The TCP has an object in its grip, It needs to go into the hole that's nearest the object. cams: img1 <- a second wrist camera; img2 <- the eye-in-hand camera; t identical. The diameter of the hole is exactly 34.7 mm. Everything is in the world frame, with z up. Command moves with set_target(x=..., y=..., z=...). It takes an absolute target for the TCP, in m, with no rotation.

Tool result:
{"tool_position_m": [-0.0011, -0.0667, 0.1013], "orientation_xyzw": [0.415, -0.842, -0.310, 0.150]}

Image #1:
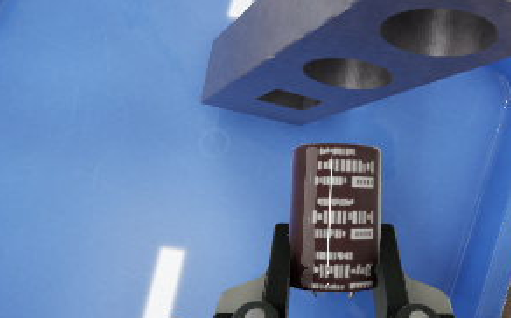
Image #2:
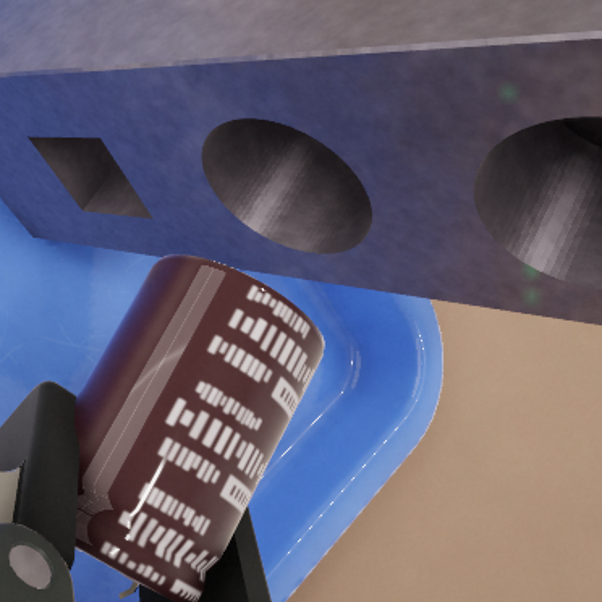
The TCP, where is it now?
[-0.0011, -0.0667, 0.1013]

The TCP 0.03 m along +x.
set_target(x=0.0289, y=-0.0667, z=0.1013)
